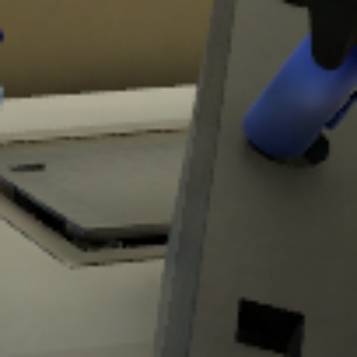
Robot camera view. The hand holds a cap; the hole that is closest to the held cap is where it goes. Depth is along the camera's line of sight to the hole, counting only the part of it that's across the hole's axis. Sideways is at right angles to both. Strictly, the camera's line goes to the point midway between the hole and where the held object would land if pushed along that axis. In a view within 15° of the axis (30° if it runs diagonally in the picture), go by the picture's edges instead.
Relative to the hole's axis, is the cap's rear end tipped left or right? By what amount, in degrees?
8° right
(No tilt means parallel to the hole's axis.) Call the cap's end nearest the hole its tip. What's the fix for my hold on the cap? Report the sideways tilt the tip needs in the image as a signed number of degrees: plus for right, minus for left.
8°
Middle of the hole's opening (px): (287, 139)
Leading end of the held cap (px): (275, 132)
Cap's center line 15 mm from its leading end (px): (302, 98)
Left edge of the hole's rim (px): (247, 124)
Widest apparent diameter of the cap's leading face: 71 px
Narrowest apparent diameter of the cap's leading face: 47 px
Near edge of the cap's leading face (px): (263, 154)
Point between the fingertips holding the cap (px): (343, 55)
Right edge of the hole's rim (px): (328, 155)
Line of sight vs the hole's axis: 51°
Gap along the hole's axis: 2.8 mm
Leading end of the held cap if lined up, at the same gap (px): (291, 132)
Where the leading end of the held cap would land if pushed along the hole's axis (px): (271, 140)
